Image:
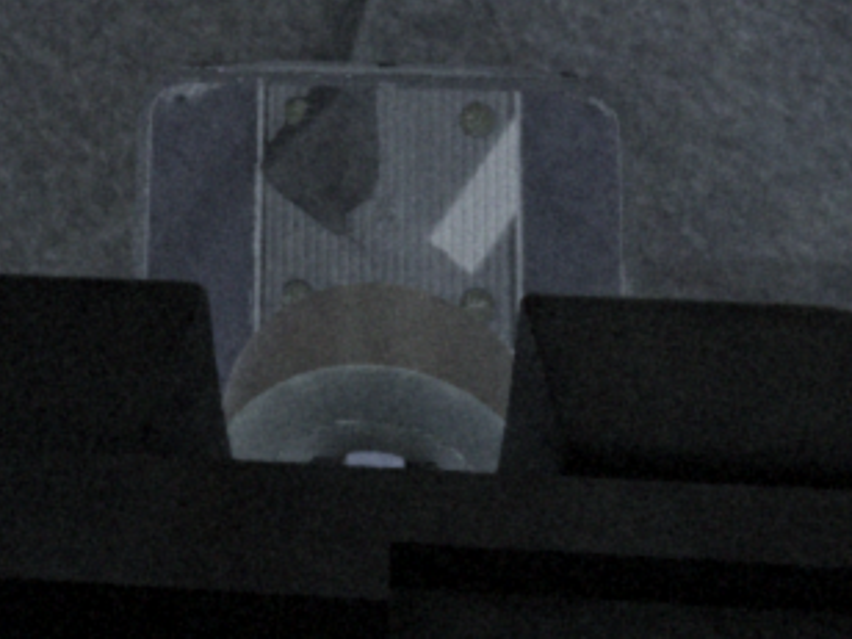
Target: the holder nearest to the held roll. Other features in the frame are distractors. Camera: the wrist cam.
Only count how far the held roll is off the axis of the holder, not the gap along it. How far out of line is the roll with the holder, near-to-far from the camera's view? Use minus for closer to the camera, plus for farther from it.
+4 mm
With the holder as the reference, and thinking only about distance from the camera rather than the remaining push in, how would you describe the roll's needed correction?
Closer to the camera
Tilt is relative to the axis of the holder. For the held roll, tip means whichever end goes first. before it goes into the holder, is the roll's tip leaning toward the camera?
yes
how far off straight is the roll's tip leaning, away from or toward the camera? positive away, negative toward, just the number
-14°
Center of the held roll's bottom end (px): [379, 424]
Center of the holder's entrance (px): [377, 336]
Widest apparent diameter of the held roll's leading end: 317 px
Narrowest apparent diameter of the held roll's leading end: 275 px
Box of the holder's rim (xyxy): [132, 81, 632, 620]
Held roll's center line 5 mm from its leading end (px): [378, 450]
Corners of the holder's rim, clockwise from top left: [148, 81], [620, 93], [632, 620], [132, 581]
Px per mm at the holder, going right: 5.1
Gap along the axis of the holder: 21 mm
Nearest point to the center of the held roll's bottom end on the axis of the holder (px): [373, 397]
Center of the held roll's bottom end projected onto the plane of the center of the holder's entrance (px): [383, 359]
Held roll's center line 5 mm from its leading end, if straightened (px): [378, 443]
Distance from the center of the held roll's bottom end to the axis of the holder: 4 mm
